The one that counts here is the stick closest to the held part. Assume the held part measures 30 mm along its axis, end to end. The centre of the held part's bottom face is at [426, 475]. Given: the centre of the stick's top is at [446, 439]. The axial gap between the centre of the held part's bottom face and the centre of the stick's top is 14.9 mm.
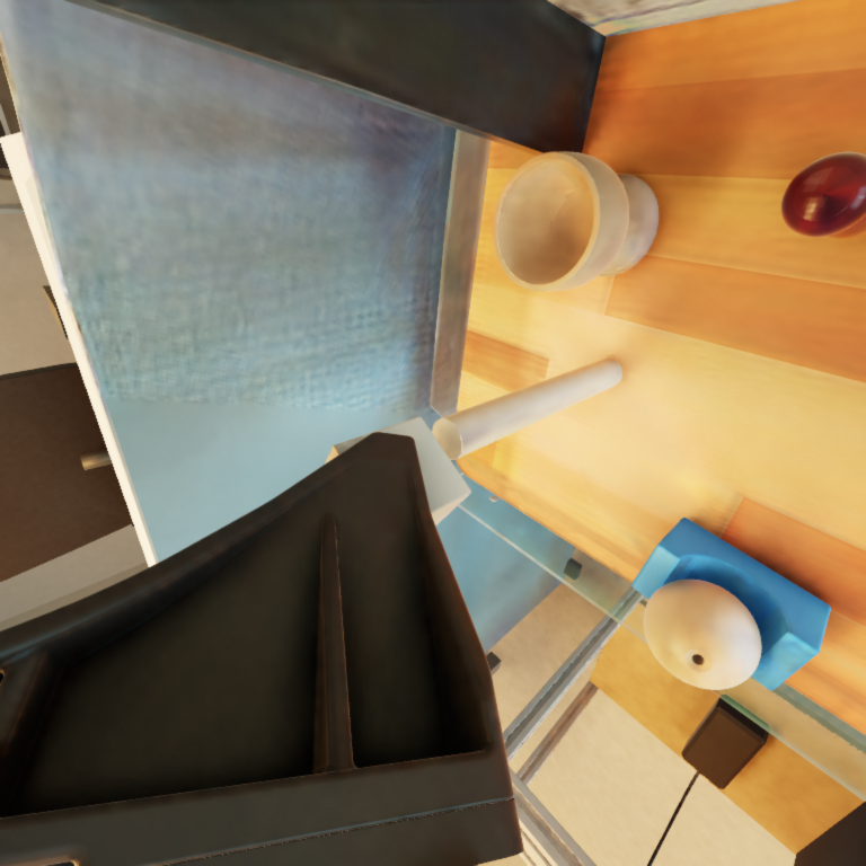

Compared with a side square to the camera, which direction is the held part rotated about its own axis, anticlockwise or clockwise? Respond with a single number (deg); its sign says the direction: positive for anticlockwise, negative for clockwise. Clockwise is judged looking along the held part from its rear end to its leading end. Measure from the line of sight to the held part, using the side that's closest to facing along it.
15.5

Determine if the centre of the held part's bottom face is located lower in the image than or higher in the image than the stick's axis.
lower

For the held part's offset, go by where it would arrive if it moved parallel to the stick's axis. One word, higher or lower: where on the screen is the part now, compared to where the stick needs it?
lower

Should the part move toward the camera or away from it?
away

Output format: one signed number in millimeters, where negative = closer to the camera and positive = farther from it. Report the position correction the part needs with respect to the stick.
2.0

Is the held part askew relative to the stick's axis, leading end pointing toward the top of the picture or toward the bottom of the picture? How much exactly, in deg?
down, 0.7°

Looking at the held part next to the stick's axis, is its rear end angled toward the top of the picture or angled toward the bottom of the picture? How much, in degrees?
up, 0.7°
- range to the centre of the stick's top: 14.6 cm
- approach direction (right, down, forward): [0.73, -0.28, 0.62]
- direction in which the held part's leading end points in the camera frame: [0.74, -0.28, 0.62]
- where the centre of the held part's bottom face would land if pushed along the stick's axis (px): [459, 459]
